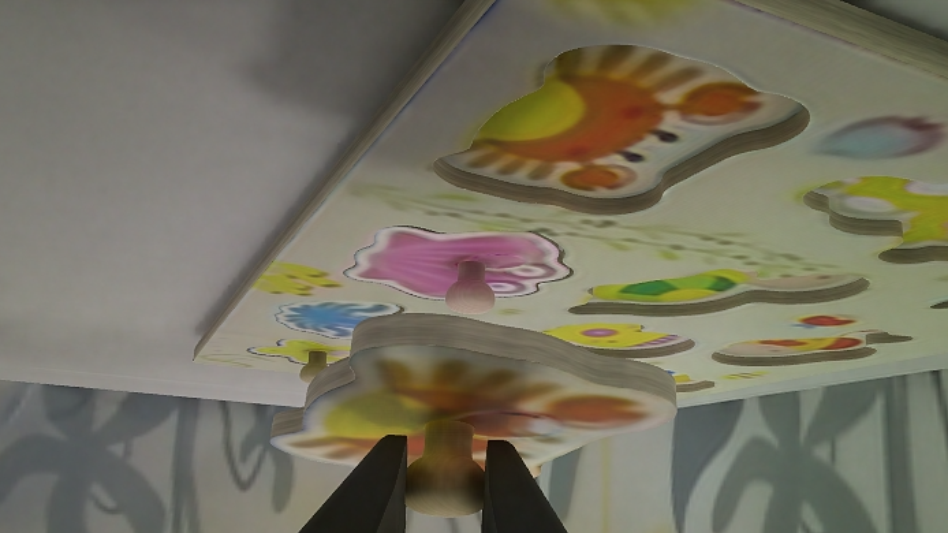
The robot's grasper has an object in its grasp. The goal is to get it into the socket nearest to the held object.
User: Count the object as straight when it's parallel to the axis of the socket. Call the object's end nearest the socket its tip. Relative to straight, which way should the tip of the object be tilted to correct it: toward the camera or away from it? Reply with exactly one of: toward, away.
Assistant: toward
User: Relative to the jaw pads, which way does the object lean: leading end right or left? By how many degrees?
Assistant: right, 1°
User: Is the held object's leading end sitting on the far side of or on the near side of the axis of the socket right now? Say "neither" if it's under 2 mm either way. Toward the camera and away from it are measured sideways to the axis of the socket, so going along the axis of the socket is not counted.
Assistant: near side
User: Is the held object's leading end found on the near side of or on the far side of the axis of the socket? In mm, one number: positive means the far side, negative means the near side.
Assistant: -10.0
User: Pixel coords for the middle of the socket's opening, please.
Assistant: (608, 149)
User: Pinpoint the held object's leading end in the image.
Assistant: (460, 405)
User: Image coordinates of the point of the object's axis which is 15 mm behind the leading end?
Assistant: (452, 513)
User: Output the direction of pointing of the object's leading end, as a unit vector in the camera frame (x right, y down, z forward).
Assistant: [0.04, -0.90, 0.43]
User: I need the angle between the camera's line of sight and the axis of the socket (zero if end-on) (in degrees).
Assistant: 66°
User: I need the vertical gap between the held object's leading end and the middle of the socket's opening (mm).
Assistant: 44.2 mm
